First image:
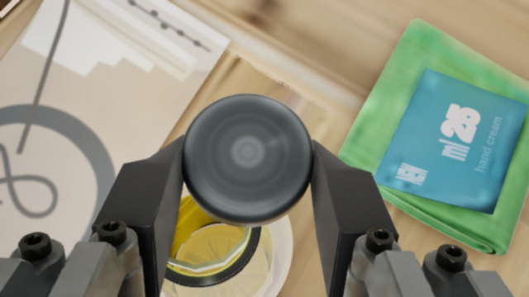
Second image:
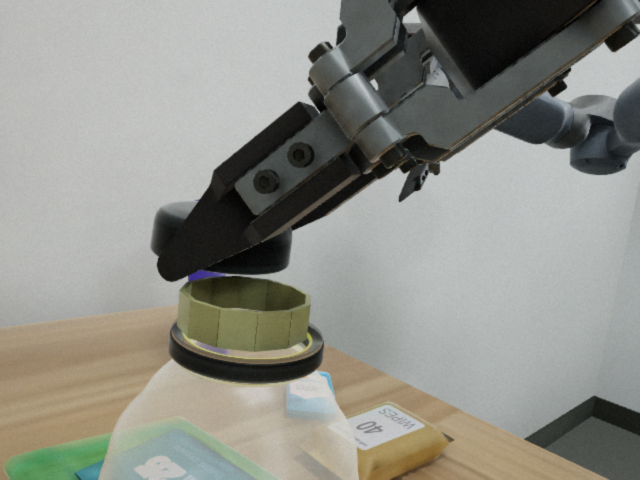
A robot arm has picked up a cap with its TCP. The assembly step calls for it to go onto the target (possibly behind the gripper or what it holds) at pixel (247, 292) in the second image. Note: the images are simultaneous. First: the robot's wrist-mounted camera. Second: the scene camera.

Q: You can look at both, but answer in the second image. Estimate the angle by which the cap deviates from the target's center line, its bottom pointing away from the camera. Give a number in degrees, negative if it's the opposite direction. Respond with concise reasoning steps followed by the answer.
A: If it were straight, the cap would be seen about 78° from end-on
It's seen about 76° from end-on
Its tail end leans 78 - 76 = 2° closer to the camera, so its bottom points farther from the camera
Answer: 2
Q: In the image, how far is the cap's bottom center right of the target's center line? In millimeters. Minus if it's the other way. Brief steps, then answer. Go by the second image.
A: Bottom at x=220, y=255, target at x=247, y=292
Gap along the axis ≈ 5.3 mm
Pushed straight on, it lands at x=219, y=272
Its miss has a component of 29.8 px left
Scale that way ≈ 3.55 px/mm
Offset = 29.8 / 3.55 = 8.4 mm
Answer: -8.4
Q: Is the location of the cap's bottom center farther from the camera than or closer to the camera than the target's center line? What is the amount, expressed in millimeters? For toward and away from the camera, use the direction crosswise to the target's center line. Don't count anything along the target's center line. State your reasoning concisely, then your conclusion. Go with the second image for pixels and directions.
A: The second image: bottom at x=220, y=255, target at x=247, y=292
The first image: bottom at x=247, y=163, target at x=198, y=212
Let g be the gap along the axis, d the offset away from the second image's camera, and s the offset to the right in the second image
s ≈ -8.4 mm
In the second image it looks 10.3 mm out along the axis: 0.96 g + 0.27 d + 0.01 s = 10.3
In the first image it looks 19.8 mm across the axis (right is positive): 1.0 d - 0.04 s = 19.8
Solving: g = 5.3 mm, d = 19.5 mm
Answer: farther, 19.5 mm
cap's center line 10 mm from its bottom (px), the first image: x=247, y=155
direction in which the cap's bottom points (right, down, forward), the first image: [-0.05, 0.29, 0.96]
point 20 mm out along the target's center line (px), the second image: x=254, y=219
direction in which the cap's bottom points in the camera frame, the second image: [-0.16, 0.97, 0.18]
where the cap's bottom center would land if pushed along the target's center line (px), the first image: x=247, y=168
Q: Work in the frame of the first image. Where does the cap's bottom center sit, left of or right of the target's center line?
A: right
